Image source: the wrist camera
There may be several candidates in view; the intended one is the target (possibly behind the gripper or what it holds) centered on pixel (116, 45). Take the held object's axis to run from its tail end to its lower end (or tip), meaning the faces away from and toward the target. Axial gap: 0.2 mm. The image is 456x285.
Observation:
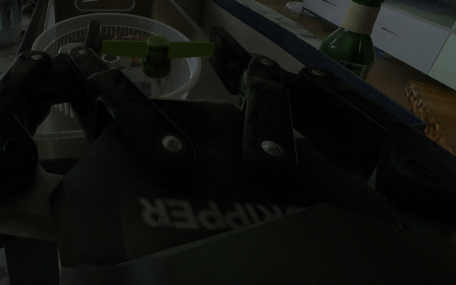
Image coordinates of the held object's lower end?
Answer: (155, 71)
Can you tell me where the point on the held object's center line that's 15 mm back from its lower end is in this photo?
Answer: (157, 50)
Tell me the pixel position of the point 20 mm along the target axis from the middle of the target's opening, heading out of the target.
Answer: (117, 19)
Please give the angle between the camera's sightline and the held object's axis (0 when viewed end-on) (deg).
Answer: 54
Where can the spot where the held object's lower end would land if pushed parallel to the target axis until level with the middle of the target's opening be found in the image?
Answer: (155, 72)
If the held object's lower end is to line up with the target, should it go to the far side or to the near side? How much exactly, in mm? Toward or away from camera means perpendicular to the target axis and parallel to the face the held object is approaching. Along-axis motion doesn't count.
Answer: 25.5 mm to the far side
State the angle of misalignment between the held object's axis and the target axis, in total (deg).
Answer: 2
